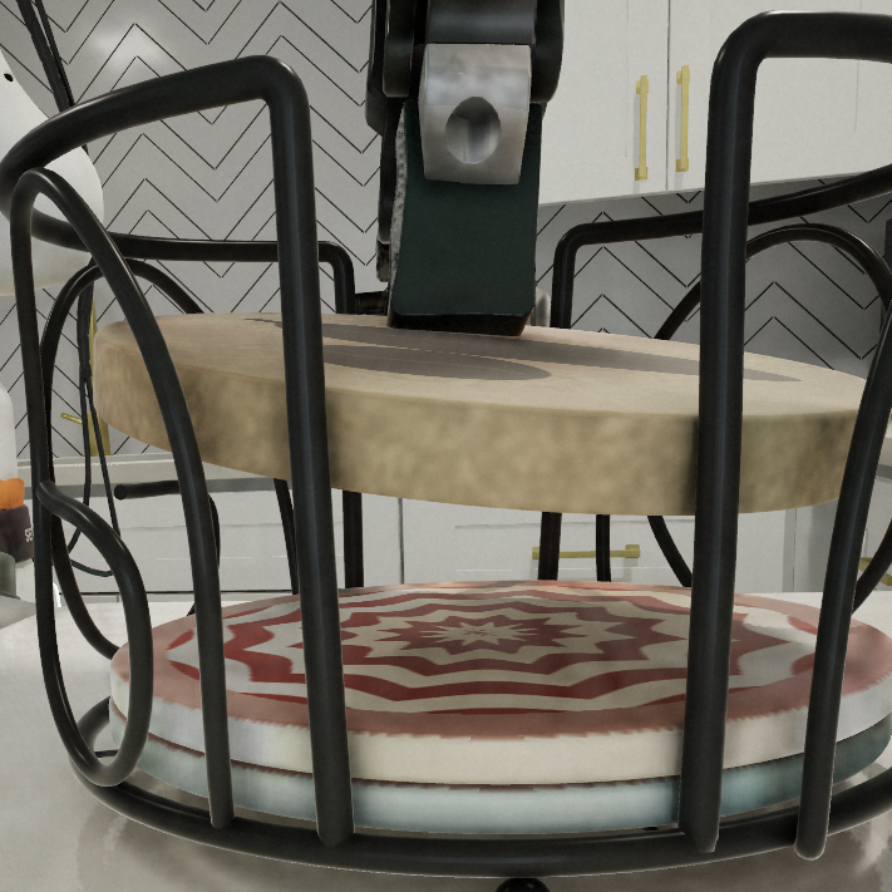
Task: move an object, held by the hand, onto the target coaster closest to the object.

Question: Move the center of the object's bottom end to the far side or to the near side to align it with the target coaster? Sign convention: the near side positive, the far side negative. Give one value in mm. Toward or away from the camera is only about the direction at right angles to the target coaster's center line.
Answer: -0.3

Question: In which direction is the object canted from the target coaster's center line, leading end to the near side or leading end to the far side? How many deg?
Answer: 8 degrees to the far side

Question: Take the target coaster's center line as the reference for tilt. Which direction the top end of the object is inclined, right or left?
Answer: It is inclined to the right.

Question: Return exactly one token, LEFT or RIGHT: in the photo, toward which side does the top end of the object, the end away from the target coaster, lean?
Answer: RIGHT

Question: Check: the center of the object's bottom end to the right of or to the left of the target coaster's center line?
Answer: left

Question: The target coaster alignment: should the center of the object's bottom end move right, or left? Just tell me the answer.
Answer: right
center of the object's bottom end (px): [467, 422]
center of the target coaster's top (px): [479, 632]
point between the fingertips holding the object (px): [451, 374]
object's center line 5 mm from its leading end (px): [472, 384]
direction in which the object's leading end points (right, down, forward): [-0.06, 0.94, 0.35]
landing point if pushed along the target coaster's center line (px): [471, 633]
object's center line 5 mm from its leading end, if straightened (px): [466, 383]
